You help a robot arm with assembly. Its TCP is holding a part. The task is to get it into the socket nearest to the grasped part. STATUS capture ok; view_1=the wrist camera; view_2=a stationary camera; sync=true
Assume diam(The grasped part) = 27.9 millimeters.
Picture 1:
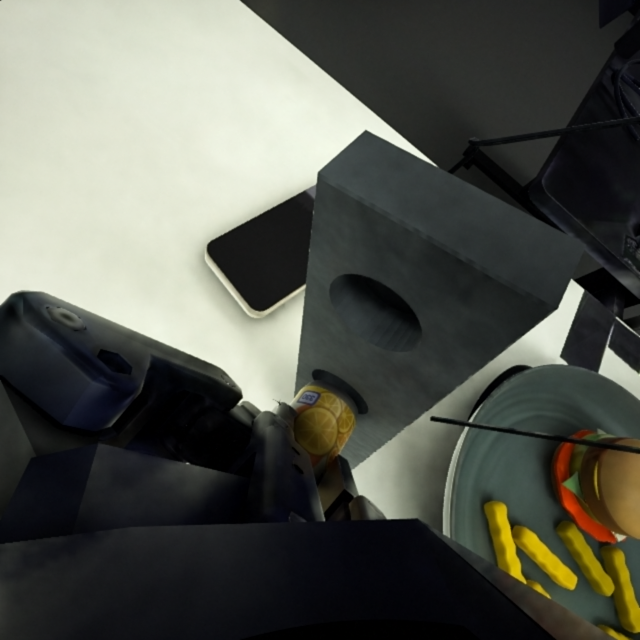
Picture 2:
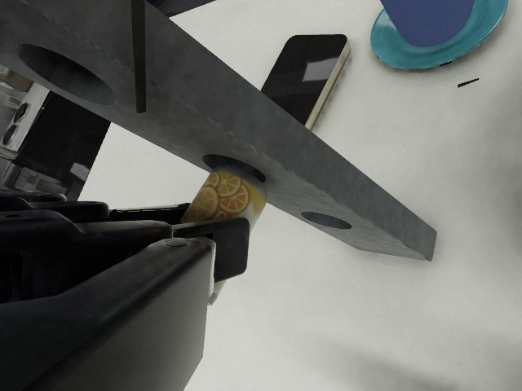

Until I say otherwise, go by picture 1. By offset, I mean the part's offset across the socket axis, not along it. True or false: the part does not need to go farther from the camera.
True
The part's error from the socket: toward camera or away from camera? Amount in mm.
Away from camera, 6.5 mm.
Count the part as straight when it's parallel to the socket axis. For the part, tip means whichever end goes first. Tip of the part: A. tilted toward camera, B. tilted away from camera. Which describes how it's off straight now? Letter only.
B
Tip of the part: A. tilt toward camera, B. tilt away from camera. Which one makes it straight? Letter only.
A
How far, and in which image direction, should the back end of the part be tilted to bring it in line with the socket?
2° to the left
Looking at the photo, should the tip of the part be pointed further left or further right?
It should be pointed further right.
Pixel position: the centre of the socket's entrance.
[339, 392]
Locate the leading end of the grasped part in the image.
[331, 402]
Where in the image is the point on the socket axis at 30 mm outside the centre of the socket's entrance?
[296, 451]
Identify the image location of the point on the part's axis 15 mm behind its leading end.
[314, 428]
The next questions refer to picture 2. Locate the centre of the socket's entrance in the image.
[233, 169]
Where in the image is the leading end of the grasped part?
[241, 183]
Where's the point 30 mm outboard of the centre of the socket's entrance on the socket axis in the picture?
[210, 236]
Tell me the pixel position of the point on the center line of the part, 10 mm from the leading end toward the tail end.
[231, 201]
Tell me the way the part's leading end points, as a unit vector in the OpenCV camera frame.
[0.43, -0.81, 0.41]
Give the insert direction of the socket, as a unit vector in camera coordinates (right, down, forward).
[0.30, -0.93, 0.23]
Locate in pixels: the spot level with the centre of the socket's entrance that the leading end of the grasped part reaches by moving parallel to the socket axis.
[244, 175]
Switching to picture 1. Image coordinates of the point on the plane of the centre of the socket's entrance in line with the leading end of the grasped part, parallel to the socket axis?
[336, 396]
